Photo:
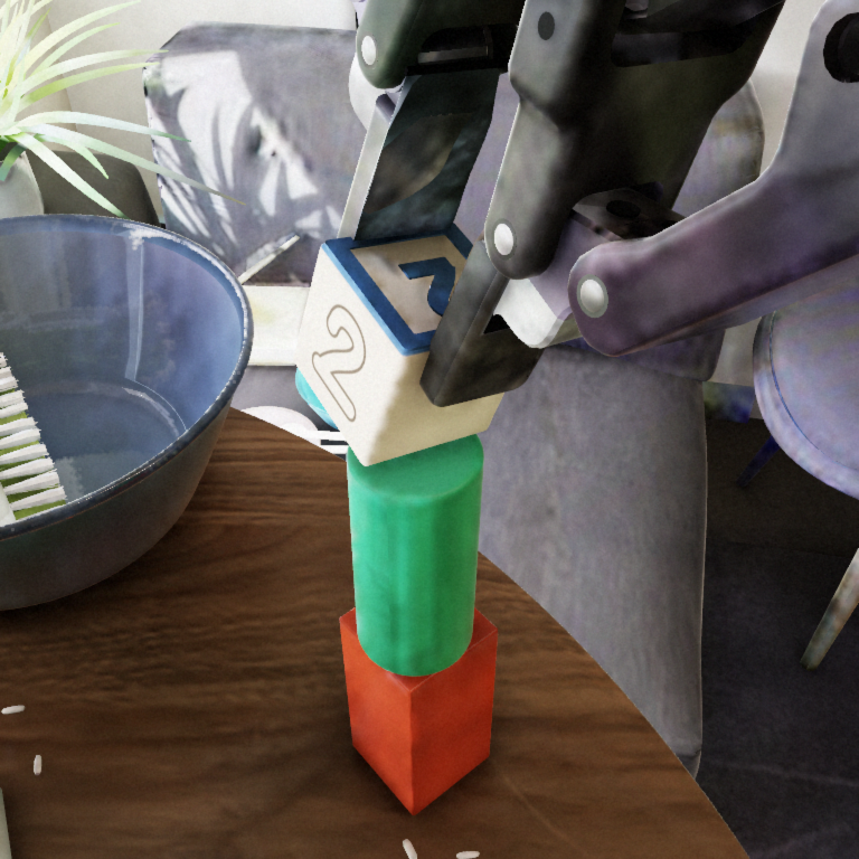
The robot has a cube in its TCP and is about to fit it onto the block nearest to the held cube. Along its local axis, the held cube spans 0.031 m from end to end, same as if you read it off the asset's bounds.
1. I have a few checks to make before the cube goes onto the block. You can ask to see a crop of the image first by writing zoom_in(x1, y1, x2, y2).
zoom_in(250, 250, 580, 580)
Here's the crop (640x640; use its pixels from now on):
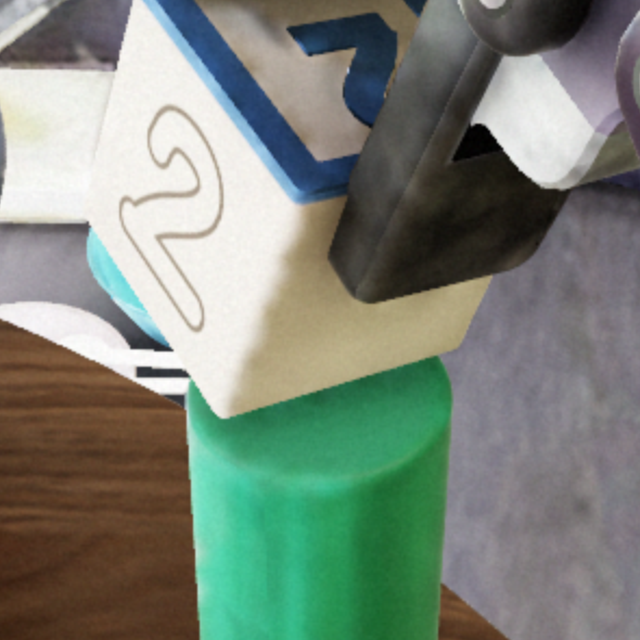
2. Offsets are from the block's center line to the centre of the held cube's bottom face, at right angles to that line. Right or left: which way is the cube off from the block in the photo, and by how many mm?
Left, 5 mm
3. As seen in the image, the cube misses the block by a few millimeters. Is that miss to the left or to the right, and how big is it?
To the left, 5 mm
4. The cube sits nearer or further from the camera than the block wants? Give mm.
Further, 7 mm.
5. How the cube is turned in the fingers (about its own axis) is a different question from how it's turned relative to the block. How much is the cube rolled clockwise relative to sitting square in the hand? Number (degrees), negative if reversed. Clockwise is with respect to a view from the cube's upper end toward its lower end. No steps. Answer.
-1.0
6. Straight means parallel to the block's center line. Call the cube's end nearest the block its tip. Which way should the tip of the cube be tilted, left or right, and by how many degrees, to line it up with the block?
Right, 15.8 degrees
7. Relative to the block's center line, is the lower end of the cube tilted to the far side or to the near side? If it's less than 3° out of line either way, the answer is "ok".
Far side
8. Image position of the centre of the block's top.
(319, 386)
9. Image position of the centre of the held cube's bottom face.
(270, 282)
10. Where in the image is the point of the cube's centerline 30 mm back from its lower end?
(347, 66)
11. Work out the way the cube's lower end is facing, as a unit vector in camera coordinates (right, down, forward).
[-0.27, 0.66, 0.70]
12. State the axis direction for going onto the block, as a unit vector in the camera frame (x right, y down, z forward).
[0.00, 0.75, 0.67]
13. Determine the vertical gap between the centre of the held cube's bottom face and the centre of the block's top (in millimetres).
9 mm
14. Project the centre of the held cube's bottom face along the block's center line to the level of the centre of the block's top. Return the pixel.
(272, 344)
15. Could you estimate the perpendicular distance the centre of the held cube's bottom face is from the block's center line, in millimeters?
8 mm
